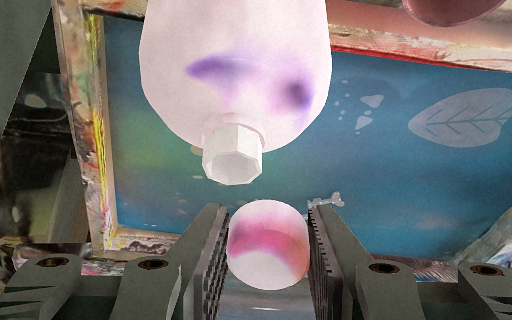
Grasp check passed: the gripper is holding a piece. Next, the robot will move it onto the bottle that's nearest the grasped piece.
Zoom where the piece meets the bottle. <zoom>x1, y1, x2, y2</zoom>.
<zoom>140, 60, 400, 320</zoom>
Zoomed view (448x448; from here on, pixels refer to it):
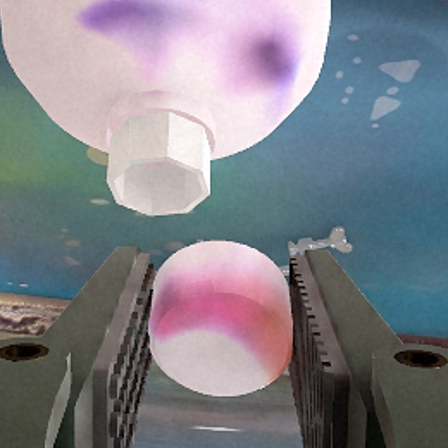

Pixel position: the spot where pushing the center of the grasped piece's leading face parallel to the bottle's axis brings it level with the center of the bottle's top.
(221, 189)

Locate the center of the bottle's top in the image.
(158, 187)

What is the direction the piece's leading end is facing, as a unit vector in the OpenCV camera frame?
[0.03, -0.44, 0.90]

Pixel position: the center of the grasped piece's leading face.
(221, 298)

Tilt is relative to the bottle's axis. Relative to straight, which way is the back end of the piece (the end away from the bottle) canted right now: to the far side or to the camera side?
Camera side

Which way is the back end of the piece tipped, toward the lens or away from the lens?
Toward the lens

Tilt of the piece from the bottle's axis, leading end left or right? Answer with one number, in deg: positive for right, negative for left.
1.3

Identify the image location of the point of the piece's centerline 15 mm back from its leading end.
(220, 343)

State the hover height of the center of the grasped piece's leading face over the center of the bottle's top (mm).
26.7 mm

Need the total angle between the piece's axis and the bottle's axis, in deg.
27.4 degrees
